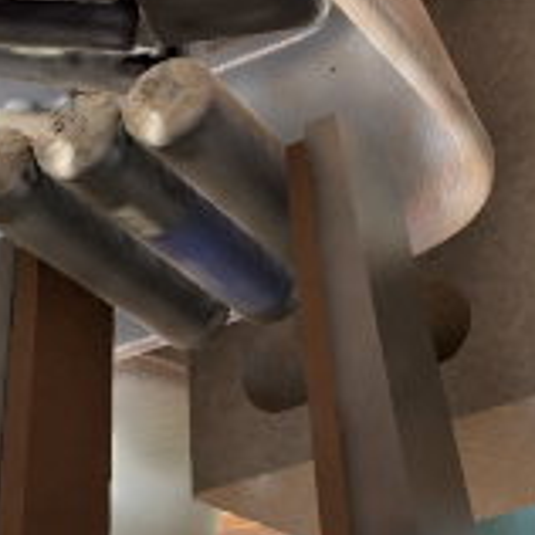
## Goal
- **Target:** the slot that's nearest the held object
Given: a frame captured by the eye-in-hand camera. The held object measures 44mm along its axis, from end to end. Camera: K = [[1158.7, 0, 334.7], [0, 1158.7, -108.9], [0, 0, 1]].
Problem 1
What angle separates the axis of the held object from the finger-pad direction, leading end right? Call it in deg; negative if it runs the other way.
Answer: 0

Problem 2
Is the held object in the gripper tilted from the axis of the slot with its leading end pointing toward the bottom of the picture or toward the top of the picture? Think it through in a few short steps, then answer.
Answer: Leading end at (274, 290)
30 mm back along its center line: (144, 187)
If it were straight, that would be at (138, 198)
The difference has a component of 12.6 px toward the top of the picture
At about 9.77 px/mm, that's 12.6 / 9.77 = 1.3 mm
Its tail end leans asin(1.3 / 30) = 2° that way, so its leading end points toward the bottom of the picture
Answer: down

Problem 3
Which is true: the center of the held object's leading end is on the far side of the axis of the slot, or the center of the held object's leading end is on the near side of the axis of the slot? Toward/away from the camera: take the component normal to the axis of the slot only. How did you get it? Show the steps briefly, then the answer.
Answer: Leading end at (274, 290), slot at (352, 345)
Gap along the axis ≈ 12.9 mm
Pushed straight in, it lands at (321, 321)
Its miss has a component of 39.6 px to the far side
Scale that way ≈ 6.63 px/mm
Offset = 39.6 / 6.63 = 6.0 mm
Answer: far side

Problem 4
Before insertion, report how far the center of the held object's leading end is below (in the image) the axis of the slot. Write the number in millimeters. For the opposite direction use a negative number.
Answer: -0.3
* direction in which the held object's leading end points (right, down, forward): [0.43, 0.60, 0.68]
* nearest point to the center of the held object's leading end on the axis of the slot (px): (306, 314)
